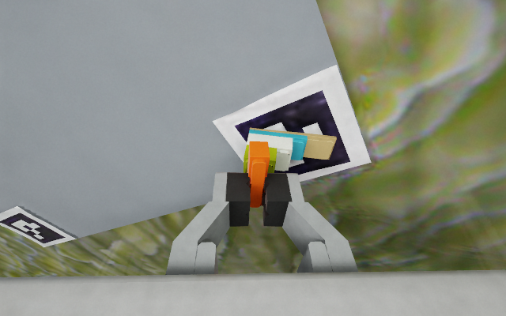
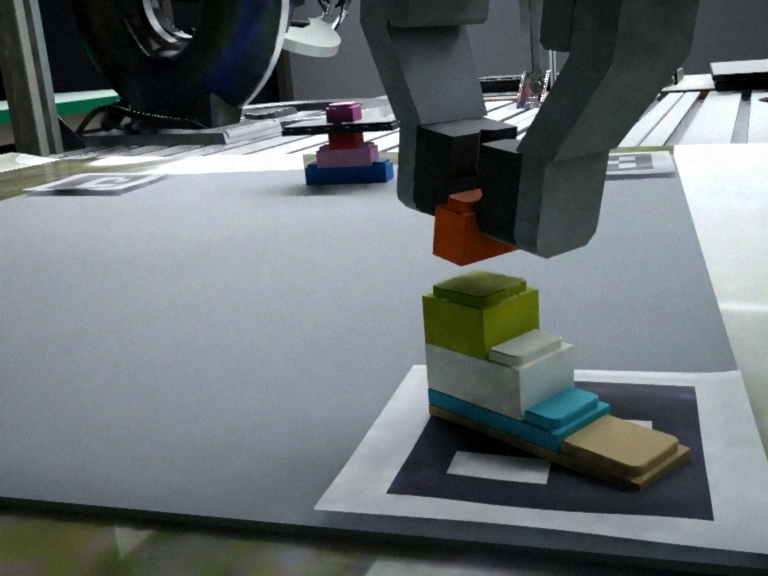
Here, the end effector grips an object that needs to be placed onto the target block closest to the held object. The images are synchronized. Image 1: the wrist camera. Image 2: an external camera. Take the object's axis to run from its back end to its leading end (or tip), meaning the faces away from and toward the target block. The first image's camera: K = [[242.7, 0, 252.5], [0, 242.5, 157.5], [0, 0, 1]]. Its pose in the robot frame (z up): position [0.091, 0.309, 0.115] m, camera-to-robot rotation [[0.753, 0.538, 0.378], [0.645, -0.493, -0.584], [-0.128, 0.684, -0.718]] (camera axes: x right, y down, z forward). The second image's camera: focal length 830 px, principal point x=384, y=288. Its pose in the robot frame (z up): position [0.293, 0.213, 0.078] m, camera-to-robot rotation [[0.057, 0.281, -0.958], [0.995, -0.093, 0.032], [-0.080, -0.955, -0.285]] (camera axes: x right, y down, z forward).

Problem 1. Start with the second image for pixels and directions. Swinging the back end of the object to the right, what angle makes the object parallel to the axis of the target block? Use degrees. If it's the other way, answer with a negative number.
-7
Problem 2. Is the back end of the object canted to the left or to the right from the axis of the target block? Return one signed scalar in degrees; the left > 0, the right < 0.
-7
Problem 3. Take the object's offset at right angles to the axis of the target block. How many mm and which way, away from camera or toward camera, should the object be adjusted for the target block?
7.3 mm toward the camera.
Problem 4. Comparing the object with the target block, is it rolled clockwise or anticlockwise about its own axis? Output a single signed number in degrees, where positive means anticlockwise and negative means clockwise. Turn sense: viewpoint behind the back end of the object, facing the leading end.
-1
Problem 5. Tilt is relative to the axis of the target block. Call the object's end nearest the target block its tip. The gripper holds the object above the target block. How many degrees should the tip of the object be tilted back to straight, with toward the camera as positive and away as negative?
+6°
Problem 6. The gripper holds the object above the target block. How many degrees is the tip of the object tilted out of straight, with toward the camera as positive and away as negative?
-6°
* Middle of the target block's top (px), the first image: x=258, y=172
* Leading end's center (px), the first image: x=255, y=168
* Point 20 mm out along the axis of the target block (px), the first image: x=253, y=205
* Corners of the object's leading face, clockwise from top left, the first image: x=249, y=140, x=268, y=141, x=261, y=190, x=245, y=190
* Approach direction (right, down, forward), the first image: [0.13, -0.68, 0.72]
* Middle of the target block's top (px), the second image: x=479, y=282
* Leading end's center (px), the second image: x=504, y=244
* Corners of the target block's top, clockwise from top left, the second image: x=427, y=285, x=477, y=268, x=531, y=279, x=481, y=298
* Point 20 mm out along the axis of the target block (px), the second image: x=474, y=177
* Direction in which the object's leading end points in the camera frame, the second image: [-0.04, 0.92, 0.39]
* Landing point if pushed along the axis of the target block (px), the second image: x=505, y=270
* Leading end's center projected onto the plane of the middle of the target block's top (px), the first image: x=257, y=160
